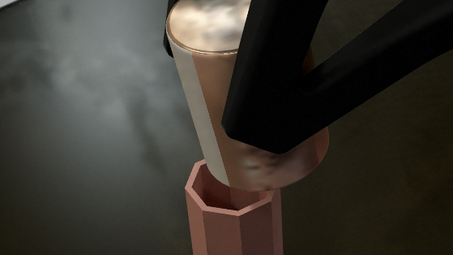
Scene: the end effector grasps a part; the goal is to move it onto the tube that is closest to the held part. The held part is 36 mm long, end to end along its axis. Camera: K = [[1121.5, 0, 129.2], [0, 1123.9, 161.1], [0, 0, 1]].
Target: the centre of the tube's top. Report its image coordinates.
(231, 181)
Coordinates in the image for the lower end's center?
(267, 148)
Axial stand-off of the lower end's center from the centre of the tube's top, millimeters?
13 mm
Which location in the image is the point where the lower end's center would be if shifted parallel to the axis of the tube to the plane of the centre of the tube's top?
(269, 192)
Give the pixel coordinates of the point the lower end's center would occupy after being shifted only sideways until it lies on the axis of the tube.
(228, 138)
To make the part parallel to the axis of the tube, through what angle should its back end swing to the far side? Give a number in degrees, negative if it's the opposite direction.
-1
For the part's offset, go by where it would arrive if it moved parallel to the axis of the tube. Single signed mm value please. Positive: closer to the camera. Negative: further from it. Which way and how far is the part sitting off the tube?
4
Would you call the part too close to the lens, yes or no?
Yes
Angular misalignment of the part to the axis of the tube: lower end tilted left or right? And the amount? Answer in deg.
Right, 8°
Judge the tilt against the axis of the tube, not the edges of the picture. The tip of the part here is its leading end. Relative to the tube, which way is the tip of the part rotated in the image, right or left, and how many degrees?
Right, 8 degrees
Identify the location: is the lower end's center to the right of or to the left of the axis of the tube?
Right
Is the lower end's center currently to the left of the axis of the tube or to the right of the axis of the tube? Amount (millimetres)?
Right, 8 mm
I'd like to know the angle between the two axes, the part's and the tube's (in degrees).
8°
